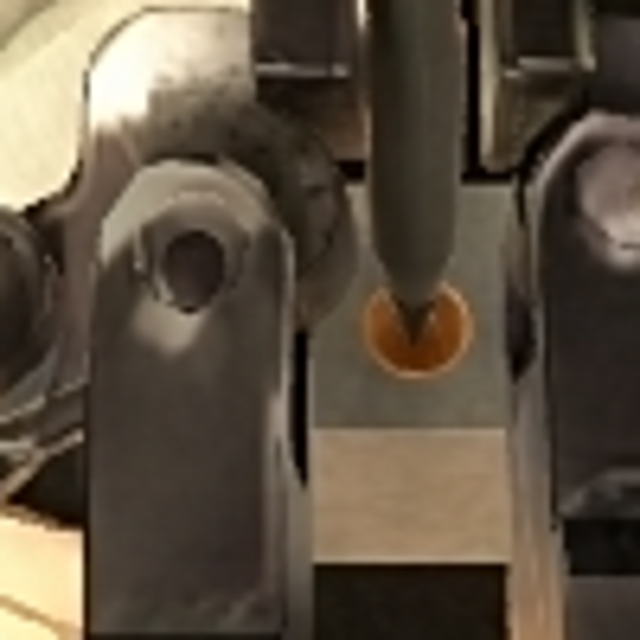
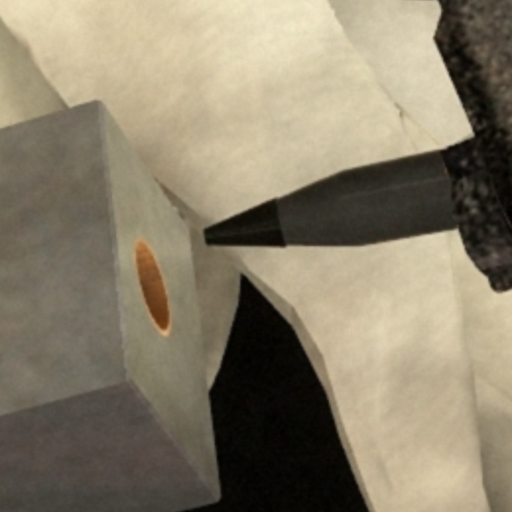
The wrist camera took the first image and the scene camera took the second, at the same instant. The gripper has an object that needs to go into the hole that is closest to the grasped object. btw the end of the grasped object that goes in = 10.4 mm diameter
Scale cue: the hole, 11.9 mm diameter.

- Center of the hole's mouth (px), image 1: [416, 325]
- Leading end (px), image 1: [414, 338]
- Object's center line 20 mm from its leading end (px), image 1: [413, 225]
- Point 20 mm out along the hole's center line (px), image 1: [417, 239]
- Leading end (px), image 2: [205, 237]
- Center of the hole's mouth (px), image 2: [152, 286]
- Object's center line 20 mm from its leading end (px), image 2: [359, 206]
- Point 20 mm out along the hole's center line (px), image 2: [298, 245]
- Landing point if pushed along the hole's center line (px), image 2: [134, 257]
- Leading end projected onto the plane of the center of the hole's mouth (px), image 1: [414, 377]

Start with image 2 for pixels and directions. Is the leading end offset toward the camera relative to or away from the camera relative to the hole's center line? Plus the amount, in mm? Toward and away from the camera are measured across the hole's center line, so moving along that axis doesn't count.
5.2 mm toward

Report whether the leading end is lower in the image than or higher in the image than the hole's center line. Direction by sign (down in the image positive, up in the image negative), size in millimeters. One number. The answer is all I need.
-4.3

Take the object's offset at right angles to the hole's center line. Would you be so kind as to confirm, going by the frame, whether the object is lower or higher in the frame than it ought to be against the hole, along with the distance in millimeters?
Higher, 4.3 mm

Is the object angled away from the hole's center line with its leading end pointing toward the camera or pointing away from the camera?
Toward

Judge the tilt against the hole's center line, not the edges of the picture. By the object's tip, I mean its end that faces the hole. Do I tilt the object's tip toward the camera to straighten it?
No.

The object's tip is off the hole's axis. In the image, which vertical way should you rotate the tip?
Down

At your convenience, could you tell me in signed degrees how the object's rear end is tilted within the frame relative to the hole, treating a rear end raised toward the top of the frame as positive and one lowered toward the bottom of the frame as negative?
-5°
